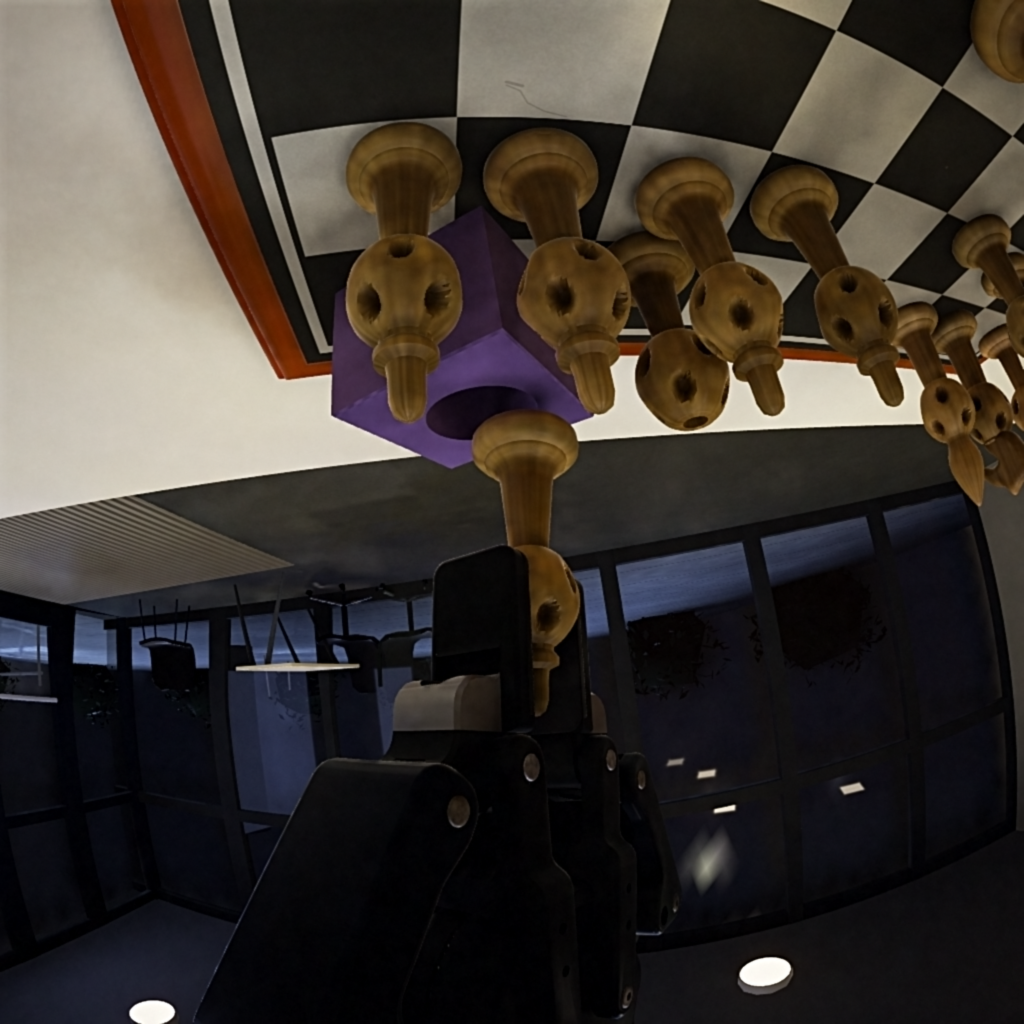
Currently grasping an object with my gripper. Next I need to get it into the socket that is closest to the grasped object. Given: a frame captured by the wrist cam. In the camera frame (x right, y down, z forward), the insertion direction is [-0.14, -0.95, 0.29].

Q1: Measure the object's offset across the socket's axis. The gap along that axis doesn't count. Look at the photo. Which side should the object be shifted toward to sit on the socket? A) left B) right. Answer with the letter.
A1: A
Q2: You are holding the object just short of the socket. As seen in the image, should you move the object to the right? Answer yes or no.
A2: No
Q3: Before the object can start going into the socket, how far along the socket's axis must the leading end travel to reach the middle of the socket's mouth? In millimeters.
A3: 10 mm
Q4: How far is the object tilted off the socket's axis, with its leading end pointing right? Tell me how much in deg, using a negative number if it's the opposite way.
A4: 6
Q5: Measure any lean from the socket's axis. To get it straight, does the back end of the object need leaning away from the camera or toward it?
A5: Away from the camera
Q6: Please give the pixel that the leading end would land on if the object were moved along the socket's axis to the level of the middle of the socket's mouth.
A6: (519, 406)
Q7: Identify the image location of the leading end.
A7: (524, 438)
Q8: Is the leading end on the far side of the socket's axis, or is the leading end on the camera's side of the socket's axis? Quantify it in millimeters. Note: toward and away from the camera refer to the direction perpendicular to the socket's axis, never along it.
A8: Camera's side, 2 mm
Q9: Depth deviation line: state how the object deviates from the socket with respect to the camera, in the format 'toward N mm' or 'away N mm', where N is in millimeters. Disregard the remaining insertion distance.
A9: toward 2 mm
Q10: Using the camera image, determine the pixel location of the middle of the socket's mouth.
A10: (481, 415)
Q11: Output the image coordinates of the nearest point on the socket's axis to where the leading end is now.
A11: (486, 447)
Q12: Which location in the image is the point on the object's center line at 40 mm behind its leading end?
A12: (530, 588)
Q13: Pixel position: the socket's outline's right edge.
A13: (537, 407)
